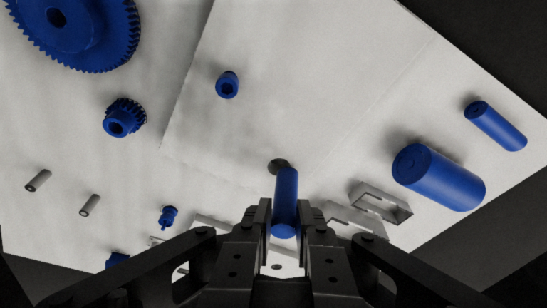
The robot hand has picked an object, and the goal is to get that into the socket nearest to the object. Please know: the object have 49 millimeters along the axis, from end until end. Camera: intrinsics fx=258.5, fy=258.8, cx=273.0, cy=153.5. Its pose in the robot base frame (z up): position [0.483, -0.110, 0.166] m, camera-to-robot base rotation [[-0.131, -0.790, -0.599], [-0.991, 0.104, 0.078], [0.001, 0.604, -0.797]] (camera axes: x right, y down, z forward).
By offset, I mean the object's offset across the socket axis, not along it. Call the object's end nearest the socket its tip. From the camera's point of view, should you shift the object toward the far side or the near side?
The near side

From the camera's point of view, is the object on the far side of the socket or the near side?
The far side

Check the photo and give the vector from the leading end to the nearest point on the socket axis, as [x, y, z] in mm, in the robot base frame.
[5.0, 5.9, 0.0]

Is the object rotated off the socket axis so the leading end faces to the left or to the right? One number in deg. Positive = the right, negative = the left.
5.9

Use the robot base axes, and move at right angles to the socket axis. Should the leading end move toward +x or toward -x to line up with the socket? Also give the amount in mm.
+x, 5.0 mm

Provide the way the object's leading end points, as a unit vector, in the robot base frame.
[0.04, -0.11, -0.99]

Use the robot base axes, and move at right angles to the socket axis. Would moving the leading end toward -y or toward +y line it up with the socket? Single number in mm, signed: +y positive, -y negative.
5.9

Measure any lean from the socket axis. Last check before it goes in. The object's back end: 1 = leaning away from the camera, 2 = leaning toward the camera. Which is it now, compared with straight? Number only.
1

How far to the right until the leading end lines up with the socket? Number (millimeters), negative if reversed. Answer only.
-6.2

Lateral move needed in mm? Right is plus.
-6.2 mm

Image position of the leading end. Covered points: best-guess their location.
(287, 173)

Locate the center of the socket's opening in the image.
(278, 167)

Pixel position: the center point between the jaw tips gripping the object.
(283, 218)

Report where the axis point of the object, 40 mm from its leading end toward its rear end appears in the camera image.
(284, 219)

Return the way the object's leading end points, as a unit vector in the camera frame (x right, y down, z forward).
[0.10, -0.64, 0.76]

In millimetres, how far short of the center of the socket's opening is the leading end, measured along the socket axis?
2.5 mm
